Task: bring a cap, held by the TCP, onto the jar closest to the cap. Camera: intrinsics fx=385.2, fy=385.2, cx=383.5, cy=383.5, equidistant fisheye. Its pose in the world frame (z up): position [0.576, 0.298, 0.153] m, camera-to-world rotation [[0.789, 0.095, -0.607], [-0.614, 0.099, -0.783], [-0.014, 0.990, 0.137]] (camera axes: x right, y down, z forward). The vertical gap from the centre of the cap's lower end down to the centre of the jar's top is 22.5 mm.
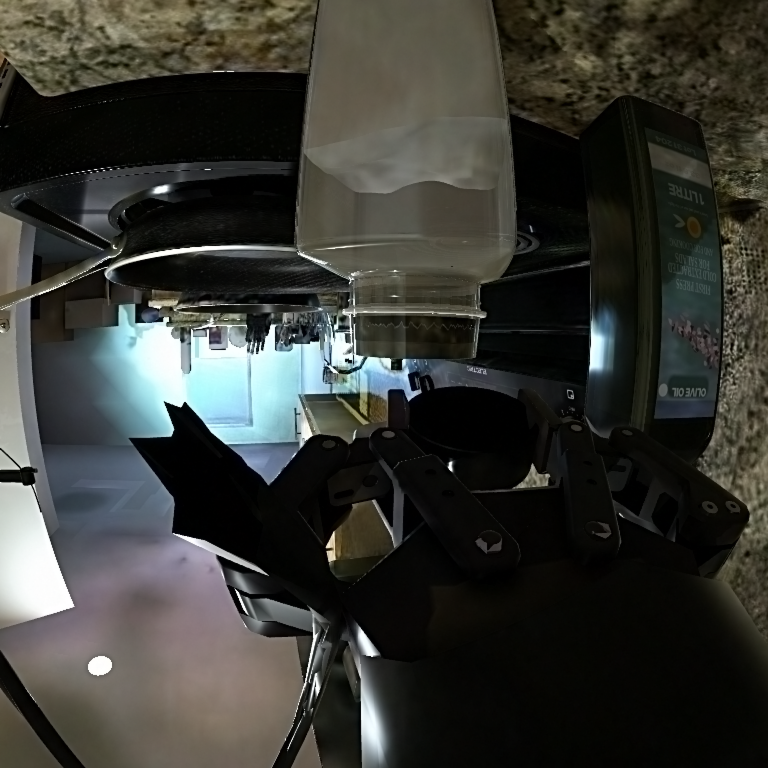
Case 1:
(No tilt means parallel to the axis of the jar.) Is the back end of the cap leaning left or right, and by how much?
Left, 2°
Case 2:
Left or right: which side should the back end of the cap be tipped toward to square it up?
Right
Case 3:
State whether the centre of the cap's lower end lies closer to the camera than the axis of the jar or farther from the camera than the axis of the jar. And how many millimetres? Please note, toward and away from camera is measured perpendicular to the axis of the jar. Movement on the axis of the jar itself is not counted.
Can't tell exactly from this view: somewhere between 16 mm closer and 1 mm farther. I'd look again from closer, or from another side.
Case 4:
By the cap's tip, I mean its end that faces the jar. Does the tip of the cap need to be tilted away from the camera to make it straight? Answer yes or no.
yes
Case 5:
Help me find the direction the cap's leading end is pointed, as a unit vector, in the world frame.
[0.16, 0.23, -0.96]
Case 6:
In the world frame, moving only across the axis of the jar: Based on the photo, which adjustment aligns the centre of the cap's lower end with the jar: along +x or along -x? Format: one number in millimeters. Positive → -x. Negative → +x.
21
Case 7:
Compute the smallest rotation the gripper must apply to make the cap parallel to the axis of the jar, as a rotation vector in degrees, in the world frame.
[-13, 9, 0]
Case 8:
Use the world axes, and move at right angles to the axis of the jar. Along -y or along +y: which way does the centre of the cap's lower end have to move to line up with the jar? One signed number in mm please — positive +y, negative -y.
10
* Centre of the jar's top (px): (413, 354)
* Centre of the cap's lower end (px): (471, 414)
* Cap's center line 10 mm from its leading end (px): (468, 436)
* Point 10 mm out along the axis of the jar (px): (413, 380)
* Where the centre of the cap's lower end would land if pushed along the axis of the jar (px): (474, 357)
